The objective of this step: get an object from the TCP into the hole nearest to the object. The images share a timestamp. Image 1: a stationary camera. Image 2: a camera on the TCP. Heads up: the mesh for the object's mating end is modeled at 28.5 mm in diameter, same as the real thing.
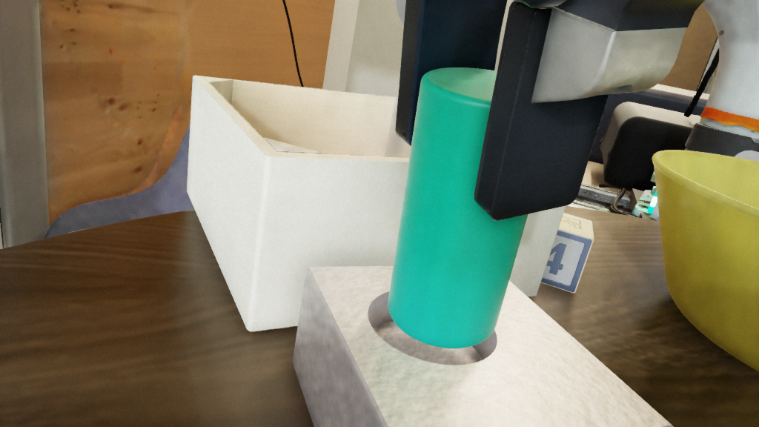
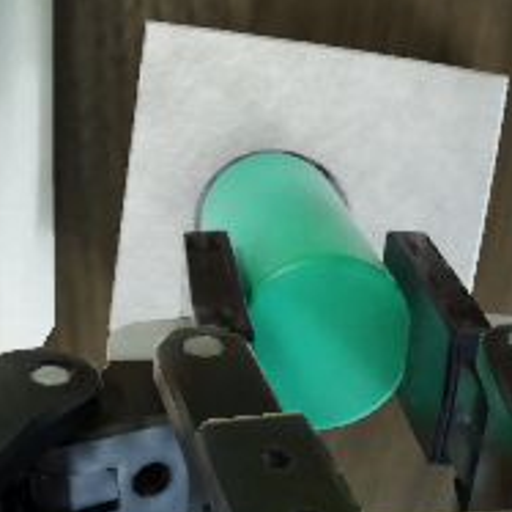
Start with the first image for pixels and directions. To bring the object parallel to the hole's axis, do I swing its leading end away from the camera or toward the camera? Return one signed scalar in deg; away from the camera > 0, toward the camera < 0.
-9
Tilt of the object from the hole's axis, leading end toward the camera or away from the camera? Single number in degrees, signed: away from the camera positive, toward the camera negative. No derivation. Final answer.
9
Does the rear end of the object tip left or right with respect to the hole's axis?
left
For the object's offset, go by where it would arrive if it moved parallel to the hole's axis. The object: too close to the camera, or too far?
Too far
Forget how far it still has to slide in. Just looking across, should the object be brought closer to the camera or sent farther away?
closer
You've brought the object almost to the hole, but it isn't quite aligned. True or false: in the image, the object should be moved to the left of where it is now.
True
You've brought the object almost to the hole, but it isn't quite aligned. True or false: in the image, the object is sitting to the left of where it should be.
False
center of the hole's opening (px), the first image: (432, 322)
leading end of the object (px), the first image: (441, 311)
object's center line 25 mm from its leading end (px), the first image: (458, 229)
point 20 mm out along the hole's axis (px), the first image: (450, 253)
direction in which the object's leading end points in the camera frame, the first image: [-0.10, 0.87, 0.48]
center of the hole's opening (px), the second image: (273, 232)
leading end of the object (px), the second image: (270, 221)
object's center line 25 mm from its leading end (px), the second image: (287, 264)
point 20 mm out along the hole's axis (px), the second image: (278, 253)
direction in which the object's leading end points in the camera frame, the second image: [0.01, -0.36, 0.93]
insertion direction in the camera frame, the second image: [0.09, -0.23, 0.97]
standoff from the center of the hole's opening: 2.4 mm
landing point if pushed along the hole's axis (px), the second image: (270, 219)
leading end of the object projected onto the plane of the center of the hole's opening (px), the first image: (439, 319)
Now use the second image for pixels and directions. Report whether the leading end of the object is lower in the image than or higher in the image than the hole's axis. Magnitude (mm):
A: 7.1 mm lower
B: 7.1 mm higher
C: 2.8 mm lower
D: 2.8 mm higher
D
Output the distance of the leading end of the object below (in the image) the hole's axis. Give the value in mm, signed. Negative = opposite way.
-2.8
